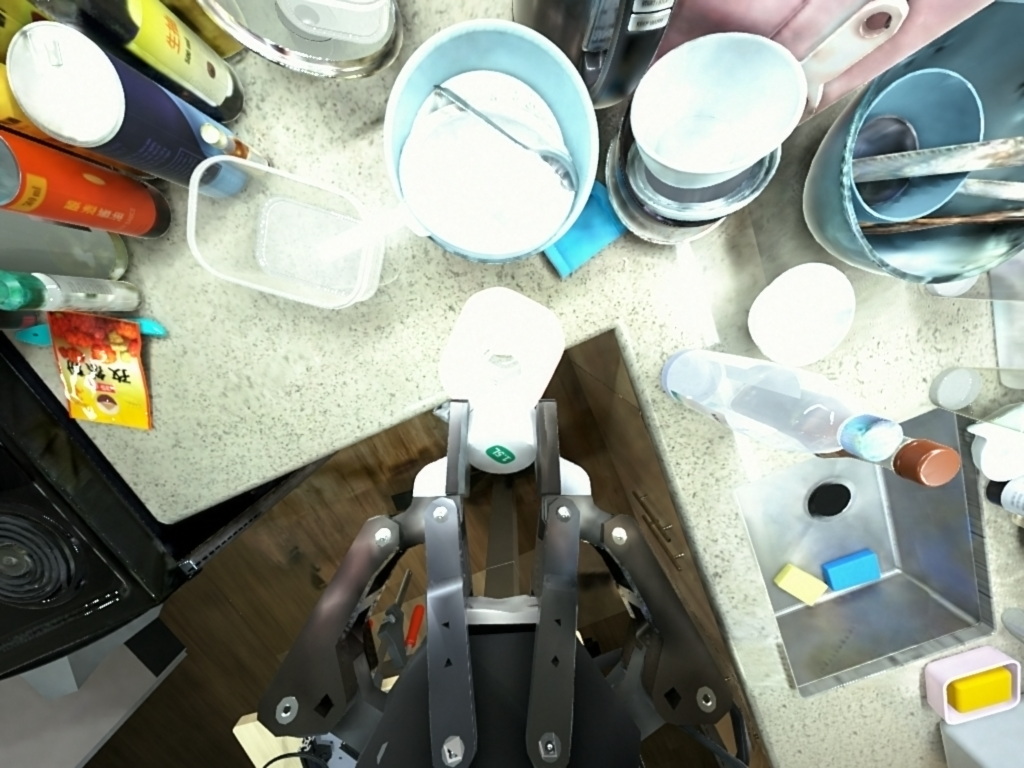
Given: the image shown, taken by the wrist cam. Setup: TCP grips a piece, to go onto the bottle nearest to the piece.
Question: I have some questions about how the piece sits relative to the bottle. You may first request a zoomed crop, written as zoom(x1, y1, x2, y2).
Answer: zoom(380, 310, 550, 480)
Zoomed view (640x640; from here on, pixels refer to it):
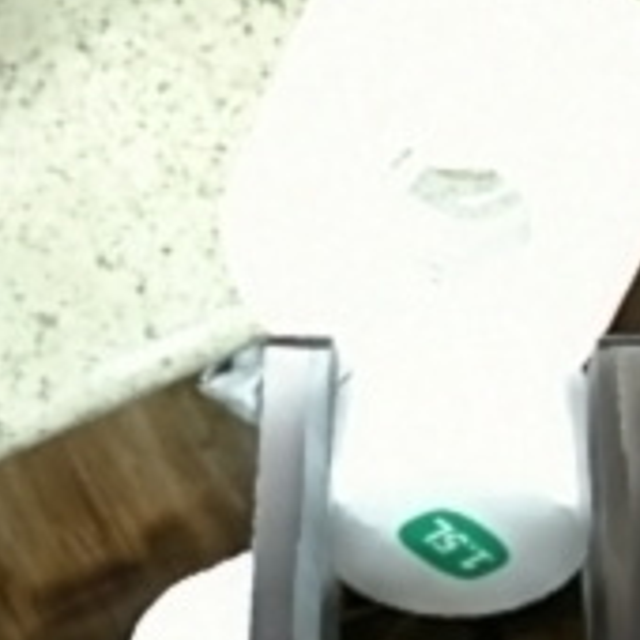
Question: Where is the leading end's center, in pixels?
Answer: (457, 397)
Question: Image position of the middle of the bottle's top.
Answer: (460, 239)
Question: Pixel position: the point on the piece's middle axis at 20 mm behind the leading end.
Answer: (456, 534)
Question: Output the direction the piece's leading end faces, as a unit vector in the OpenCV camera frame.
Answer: [-0.02, -0.66, 0.75]
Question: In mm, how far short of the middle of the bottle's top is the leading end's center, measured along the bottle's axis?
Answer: Can't tell exactly from nearly end-on: about 17 to 34 mm. A look from the side would help.
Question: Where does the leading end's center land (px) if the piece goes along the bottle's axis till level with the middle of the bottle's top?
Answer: (458, 345)
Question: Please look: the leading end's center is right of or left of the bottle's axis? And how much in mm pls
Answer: left, 0.4 mm
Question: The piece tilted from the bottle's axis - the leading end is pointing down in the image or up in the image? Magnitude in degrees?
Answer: up, 29°
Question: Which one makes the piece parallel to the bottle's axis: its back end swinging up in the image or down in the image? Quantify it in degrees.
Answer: up, 29°
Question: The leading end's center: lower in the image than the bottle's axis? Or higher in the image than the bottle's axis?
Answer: lower
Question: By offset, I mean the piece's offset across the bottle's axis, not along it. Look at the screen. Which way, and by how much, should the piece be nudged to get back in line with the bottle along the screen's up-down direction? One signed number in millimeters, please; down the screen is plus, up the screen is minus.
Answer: -15.1 mm
